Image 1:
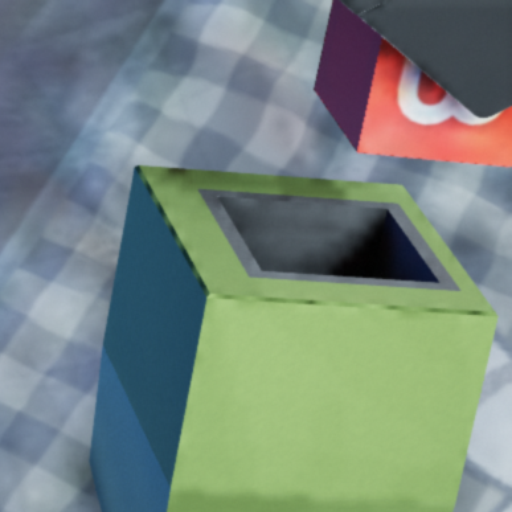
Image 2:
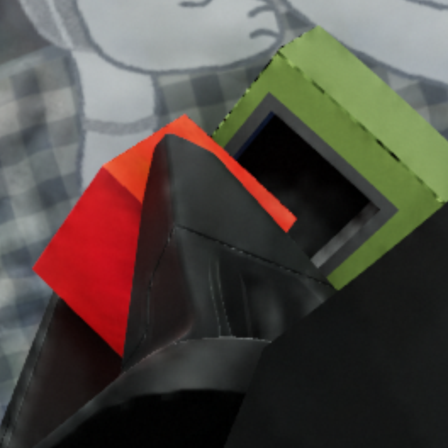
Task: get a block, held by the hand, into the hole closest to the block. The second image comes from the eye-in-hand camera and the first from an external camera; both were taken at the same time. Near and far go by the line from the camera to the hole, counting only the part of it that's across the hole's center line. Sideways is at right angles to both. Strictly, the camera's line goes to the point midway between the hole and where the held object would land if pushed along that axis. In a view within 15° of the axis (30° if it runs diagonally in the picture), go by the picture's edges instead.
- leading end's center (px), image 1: (414, 128)
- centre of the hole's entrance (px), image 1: (326, 238)
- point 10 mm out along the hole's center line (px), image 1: (337, 187)
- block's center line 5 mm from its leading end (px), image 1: (420, 102)
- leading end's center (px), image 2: (199, 212)
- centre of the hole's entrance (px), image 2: (282, 206)
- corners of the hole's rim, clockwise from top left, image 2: (271, 110), (380, 209), (291, 292), (193, 203)
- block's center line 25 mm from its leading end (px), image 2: (139, 268)
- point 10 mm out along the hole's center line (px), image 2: (268, 225)
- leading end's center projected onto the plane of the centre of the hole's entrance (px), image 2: (237, 175)
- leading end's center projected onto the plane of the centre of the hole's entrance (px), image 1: (391, 239)
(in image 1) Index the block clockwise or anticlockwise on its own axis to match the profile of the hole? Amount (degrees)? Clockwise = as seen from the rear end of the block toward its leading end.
anticlockwise, 1 deg
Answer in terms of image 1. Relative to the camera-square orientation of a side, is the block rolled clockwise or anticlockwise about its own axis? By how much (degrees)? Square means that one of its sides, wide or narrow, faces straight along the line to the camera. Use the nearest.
anticlockwise, 21 deg
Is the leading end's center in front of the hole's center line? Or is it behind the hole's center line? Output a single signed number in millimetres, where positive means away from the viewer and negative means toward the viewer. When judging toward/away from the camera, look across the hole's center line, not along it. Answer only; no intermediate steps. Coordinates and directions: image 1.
6
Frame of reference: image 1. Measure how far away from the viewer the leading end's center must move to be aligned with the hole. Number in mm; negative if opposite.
-6
